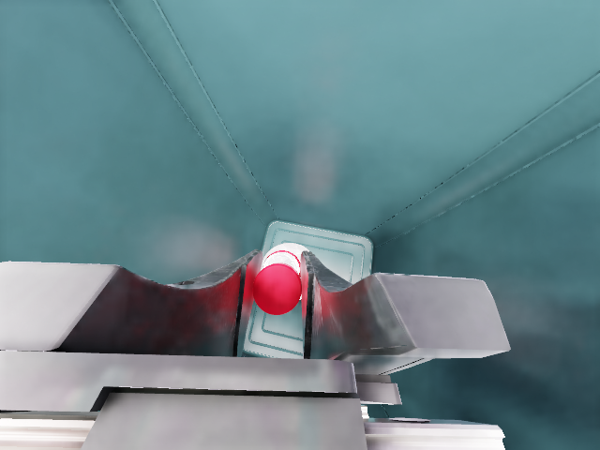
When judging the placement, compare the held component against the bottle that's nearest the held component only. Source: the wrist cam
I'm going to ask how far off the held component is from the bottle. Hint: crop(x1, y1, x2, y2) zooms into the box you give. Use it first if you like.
crop(240, 240, 350, 350)
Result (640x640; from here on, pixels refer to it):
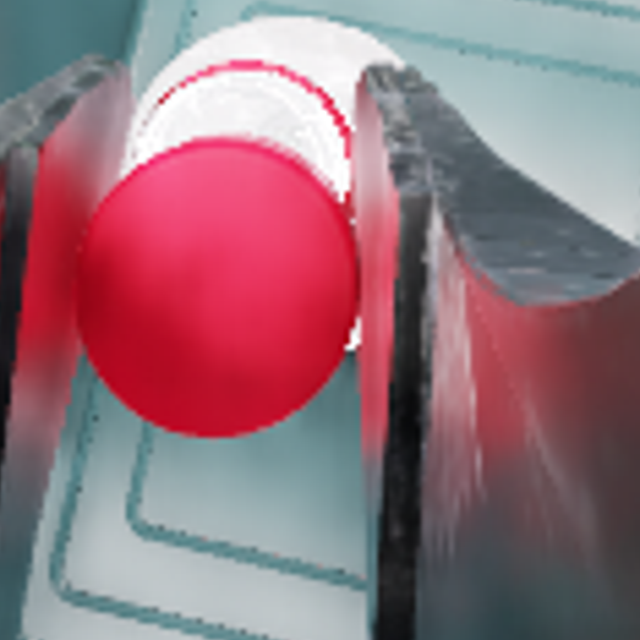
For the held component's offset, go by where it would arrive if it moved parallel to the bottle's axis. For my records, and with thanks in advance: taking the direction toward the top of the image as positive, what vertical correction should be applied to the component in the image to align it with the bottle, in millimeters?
+11.1 mm
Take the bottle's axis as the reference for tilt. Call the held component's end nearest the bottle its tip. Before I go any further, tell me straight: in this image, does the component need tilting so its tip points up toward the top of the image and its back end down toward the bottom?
No
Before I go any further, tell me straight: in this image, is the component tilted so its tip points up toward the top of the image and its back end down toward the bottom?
Yes
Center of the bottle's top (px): (229, 172)
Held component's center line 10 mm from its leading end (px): (219, 282)
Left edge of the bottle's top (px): (129, 172)
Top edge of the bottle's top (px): (231, 72)
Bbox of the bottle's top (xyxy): [131, 73, 327, 276]
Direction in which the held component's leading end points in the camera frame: [-0.01, 0.17, 0.99]
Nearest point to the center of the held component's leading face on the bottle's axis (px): (224, 171)
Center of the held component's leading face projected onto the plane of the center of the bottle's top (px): (233, 266)
